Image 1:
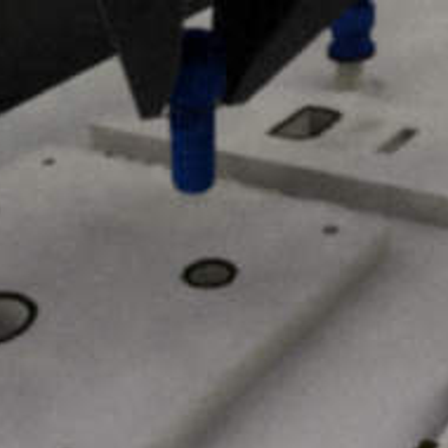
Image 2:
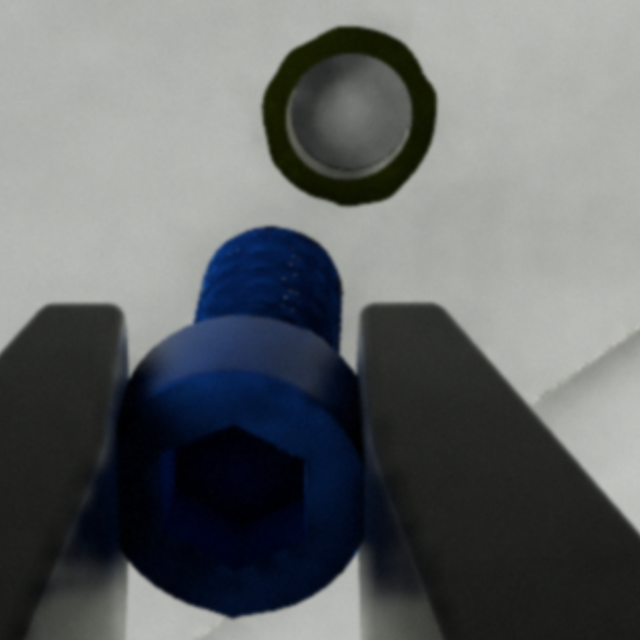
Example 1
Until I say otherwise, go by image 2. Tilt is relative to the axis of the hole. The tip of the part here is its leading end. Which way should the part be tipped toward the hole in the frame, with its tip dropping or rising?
dropping
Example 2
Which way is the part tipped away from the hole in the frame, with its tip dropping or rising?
rising
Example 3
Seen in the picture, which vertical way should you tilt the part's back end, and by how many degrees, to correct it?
Up, 12°
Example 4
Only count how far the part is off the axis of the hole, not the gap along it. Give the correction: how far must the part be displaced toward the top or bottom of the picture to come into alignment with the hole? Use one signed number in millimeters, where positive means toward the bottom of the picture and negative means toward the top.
-9 mm
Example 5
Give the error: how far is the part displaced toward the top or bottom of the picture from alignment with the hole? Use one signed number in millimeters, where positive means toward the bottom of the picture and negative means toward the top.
+9 mm
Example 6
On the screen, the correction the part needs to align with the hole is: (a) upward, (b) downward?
(a) upward
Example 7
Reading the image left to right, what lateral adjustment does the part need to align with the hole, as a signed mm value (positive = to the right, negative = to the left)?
+4 mm
